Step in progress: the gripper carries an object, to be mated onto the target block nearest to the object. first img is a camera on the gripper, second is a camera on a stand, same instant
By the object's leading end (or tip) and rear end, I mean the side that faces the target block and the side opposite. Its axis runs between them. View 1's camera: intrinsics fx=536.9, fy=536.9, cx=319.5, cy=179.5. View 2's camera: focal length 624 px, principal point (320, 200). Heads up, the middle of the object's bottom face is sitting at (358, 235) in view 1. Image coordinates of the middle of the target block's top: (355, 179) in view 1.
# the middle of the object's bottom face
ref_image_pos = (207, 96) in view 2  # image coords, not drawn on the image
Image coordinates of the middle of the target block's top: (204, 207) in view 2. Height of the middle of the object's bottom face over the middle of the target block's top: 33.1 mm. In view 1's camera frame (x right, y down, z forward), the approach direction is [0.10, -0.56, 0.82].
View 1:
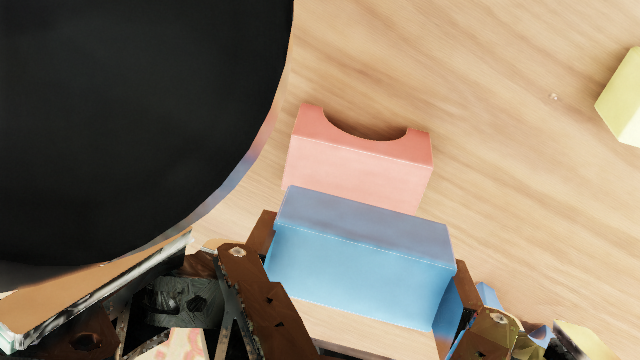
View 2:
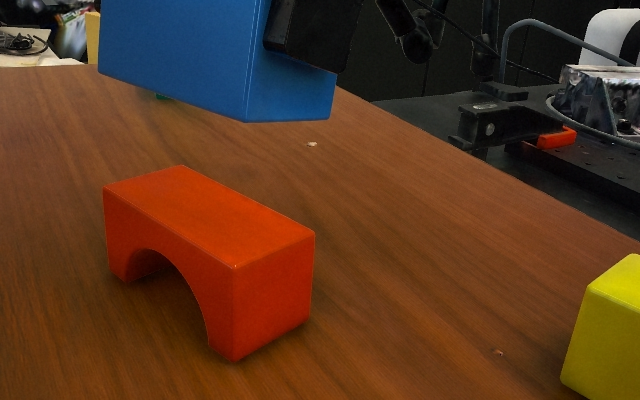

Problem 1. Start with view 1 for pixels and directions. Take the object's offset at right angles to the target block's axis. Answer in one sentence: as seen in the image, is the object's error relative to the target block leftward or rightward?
Its error is rightward.

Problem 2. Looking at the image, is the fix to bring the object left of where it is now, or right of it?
The fix is to bring it left.

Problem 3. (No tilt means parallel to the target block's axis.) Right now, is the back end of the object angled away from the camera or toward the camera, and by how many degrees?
Toward the camera, 9 degrees

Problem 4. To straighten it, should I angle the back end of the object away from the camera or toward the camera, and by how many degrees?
Away from the camera, 9 degrees

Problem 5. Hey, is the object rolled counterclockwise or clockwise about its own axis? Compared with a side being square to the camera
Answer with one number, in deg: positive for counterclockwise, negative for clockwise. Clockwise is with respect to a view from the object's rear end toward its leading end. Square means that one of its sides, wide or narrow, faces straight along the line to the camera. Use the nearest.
-11

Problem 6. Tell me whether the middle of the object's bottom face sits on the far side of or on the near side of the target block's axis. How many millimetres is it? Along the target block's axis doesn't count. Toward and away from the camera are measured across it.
Far side, 2.4 mm

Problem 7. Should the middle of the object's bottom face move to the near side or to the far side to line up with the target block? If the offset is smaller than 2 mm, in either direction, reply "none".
Near side
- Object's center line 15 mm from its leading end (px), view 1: (356, 257)
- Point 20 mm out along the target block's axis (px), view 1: (352, 208)
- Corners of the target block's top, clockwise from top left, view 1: (291, 134), (434, 167), (413, 221), (280, 191)
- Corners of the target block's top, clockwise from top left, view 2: (99, 185), (181, 163), (318, 230), (235, 267)
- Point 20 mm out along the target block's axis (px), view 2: (204, 139)
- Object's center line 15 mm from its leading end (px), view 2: (213, 35)
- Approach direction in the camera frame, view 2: [-0.08, 0.90, 0.42]
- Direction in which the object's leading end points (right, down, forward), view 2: [-0.15, 0.95, 0.29]
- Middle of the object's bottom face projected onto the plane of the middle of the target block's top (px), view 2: (207, 213)
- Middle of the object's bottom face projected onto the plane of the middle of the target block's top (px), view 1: (362, 184)

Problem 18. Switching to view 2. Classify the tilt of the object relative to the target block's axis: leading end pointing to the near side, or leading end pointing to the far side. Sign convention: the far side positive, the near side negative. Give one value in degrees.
-7

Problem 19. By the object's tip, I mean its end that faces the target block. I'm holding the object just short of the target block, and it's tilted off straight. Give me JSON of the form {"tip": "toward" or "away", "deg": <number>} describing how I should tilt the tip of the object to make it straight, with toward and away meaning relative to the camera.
{"tip": "away", "deg": 7}
